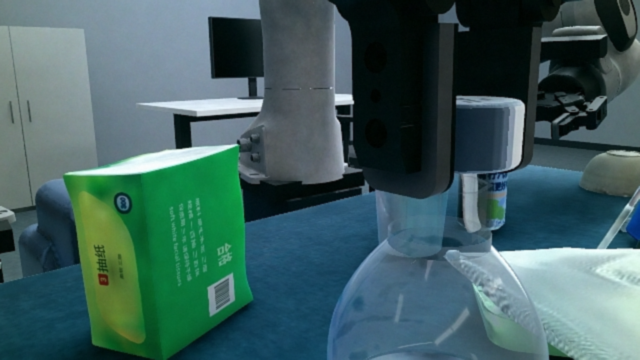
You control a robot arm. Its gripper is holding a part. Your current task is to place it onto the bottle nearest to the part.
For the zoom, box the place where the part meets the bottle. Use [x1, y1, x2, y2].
[360, 80, 560, 280]
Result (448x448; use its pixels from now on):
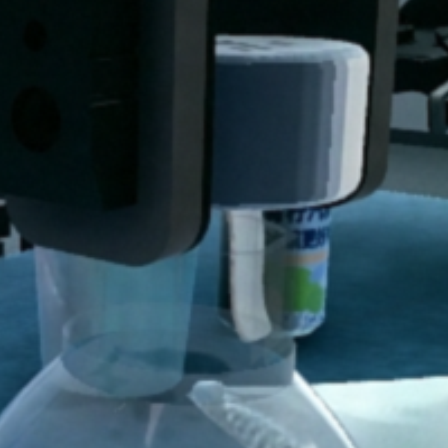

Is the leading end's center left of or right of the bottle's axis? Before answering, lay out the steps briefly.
Leading end at (215, 185), bottle at (180, 229)
Gap along the axis ≈ 4.6 mm
Pushed straight on, it lands at (213, 224)
Its miss has a component of 33.0 px right
Scale that way ≈ 9.07 px/mm
Offset = 33.0 / 9.07 = 3.6 mm
Final answer: Right

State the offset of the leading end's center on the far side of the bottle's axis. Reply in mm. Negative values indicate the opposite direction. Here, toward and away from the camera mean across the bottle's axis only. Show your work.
Leading end at (215, 185), bottle at (180, 229)
Gap along the axis ≈ 4.6 mm
Pushed straight on, it lands at (213, 224)
Its miss has a component of 6.5 px away from the camera
Scale that way ≈ 1.89 px/mm
Offset = 6.5 / 1.89 = 3.4 mm
Final answer: +3.4

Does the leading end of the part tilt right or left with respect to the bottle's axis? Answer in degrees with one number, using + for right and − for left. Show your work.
Leading end at (215, 185)
10 mm back along its center line: (219, 97)
If it were straight, that would be at (219, 97)
The difference has a component of 0.1 px left
At about 9.24 px/mm, that's 0.1 / 9.24 = 0.0 mm
Its top leans asin(0.0 / 10) = 0° that way
Final answer: 0
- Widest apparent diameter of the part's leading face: 279 px
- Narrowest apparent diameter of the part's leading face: 51 px
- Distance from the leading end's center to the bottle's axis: 5.0 mm
